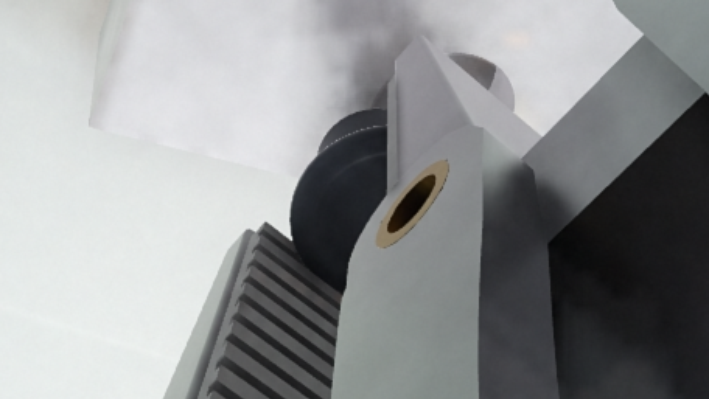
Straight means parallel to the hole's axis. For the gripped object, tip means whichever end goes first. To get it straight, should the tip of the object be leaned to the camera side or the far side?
Lean it 14° to the camera side.
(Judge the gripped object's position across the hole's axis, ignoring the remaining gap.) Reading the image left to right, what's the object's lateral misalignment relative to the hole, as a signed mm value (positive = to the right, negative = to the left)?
-11.1 mm
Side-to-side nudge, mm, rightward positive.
11.1 mm
